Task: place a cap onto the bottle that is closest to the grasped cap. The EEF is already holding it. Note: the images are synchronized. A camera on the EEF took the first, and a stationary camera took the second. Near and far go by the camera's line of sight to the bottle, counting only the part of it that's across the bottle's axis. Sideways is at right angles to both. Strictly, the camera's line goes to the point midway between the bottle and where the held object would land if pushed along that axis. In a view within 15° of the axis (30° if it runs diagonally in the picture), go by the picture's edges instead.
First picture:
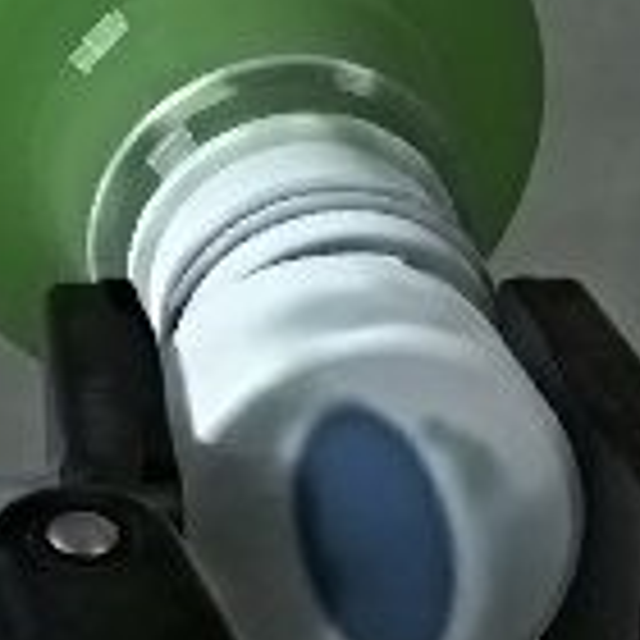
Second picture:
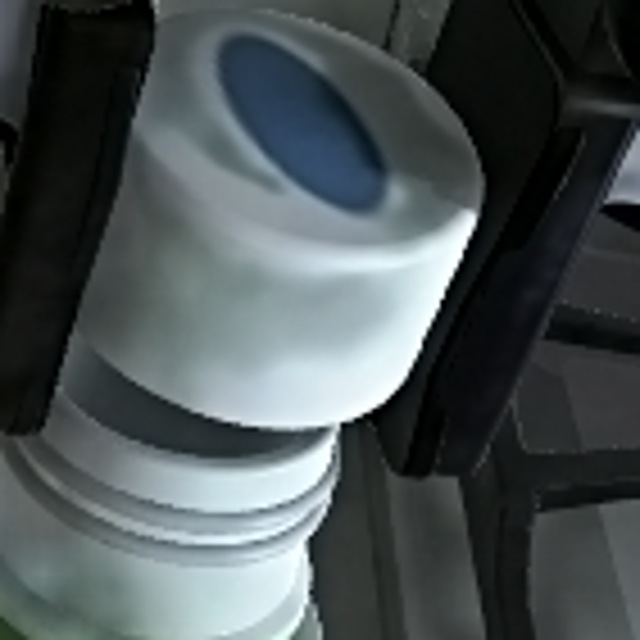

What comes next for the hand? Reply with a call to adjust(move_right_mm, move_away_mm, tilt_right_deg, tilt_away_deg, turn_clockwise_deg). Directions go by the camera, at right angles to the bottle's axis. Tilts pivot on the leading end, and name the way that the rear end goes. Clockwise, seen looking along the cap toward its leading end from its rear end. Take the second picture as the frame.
adjust(-2.2, -2.2, -6, 8, 0)
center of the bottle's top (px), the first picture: [345, 381]
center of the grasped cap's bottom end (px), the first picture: [329, 444]
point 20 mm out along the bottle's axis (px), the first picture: [413, 526]
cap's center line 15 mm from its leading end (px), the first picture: [369, 527]
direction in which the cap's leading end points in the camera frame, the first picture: [-0.07, -0.30, 0.95]
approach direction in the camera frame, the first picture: [-0.12, -0.45, 0.88]
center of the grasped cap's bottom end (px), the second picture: [233, 288]
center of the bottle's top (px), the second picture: [185, 367]
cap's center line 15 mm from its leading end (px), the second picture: [292, 141]
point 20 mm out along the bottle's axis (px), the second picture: [238, 147]
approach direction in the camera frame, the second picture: [-0.21, 0.85, 0.48]
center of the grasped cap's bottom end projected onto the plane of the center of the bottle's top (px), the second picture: [216, 359]
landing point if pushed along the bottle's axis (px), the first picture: [309, 398]
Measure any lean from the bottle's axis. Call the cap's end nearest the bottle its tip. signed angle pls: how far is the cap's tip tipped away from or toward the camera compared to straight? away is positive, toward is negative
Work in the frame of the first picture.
+10.0°
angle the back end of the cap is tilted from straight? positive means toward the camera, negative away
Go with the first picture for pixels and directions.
+10.0°
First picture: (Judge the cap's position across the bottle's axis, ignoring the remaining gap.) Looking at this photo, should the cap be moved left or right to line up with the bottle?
It should be moved right.
